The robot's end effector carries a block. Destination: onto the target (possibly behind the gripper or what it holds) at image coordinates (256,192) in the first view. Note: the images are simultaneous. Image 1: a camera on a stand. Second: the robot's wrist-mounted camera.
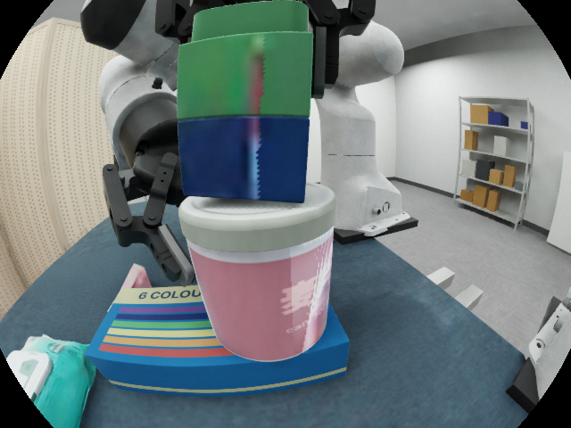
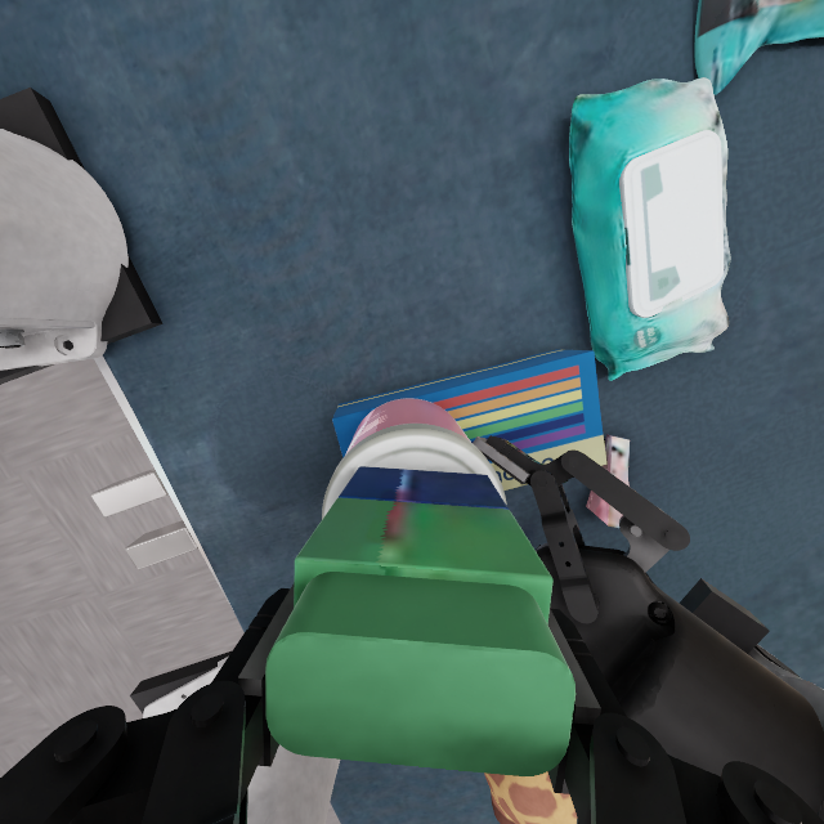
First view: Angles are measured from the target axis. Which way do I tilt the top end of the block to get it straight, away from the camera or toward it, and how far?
Away from the camera, 6 degrees
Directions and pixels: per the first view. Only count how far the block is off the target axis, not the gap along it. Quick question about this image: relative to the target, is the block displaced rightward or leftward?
It's displaced leftward.
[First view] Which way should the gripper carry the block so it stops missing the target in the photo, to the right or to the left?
It should carry it to the right.
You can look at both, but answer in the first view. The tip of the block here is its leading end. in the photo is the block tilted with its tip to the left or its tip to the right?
left
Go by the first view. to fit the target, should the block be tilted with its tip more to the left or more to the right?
right
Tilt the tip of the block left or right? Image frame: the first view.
Right
